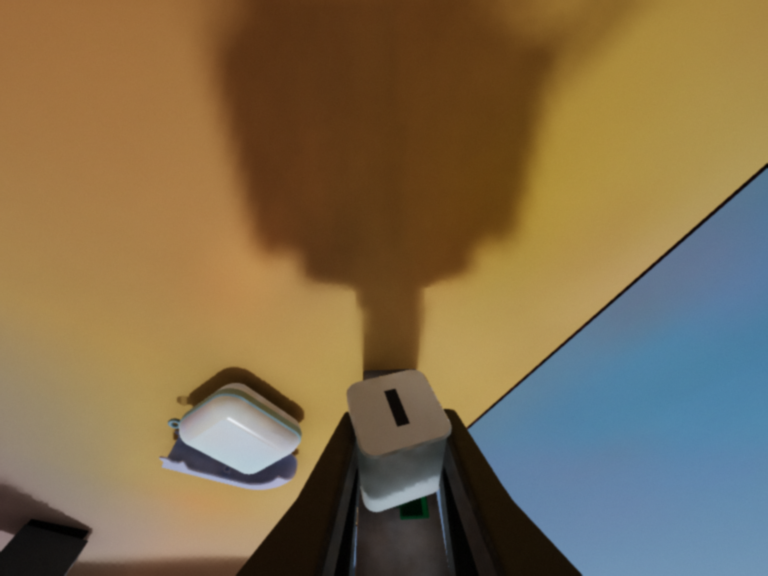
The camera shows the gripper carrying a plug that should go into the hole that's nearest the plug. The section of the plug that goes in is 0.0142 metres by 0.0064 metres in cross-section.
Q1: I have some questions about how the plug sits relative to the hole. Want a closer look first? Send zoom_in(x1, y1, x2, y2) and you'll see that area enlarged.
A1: zoom_in(320, 380, 490, 550)
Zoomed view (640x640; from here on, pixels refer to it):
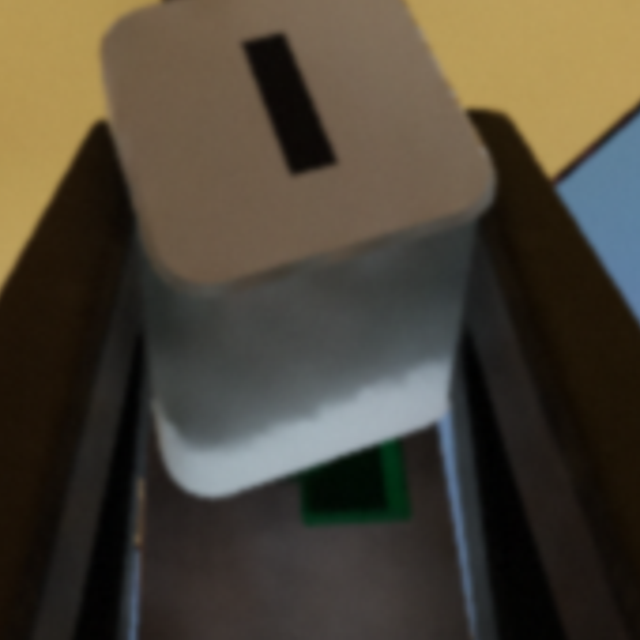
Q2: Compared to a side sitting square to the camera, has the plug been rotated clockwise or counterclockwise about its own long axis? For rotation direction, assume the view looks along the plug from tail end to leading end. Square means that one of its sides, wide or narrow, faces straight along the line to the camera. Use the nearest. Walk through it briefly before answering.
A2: Across its leading end, its midline runs from (251, 411) to (303, 395)
Square to the camera, that would run from (250, 401) to (304, 405)
So it's rolled about 20° counterclockwise
Answer: counterclockwise
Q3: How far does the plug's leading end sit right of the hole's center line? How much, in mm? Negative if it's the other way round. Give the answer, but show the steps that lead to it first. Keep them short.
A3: Leading end at (277, 403), hole at (346, 412)
Gap along the axis ≈ 1.0 mm
Pushed straight in, it lands at (277, 408)
Its miss has a component of 68.8 px left
Scale that way ≈ 10.42 px/mm
Offset = 68.8 / 10.42 = 6.6 mm
Answer: -6.6
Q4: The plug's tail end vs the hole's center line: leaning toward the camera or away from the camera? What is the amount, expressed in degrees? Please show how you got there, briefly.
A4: Leading end at (277, 403)
30 mm back along its center line: (283, 212)
If it were straight, that would be at (281, 208)
The difference has a component of 3.4 px toward the camera
At about 11.06 px/mm, that's 3.4 / 11.06 = 0.3 mm
Its tail end leans asin(0.3 / 30) = 1° that way, so its leading end points away from the camera
Answer: toward, 1°
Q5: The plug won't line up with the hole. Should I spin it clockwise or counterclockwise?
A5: Spin it 14° clockwise.
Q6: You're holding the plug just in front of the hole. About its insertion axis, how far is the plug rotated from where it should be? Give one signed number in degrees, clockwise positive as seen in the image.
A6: -14°
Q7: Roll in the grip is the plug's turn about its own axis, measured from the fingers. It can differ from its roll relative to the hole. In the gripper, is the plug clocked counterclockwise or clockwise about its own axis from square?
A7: counterclockwise
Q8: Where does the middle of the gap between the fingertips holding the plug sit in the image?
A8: (297, 158)
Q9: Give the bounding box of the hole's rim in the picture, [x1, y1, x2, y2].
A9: [294, 323, 405, 513]
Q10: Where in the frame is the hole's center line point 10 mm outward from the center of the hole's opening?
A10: (350, 353)
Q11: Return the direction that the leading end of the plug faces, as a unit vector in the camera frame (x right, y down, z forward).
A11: [0.00, 0.86, 0.51]
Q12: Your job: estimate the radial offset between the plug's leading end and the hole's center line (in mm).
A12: 6.6 mm
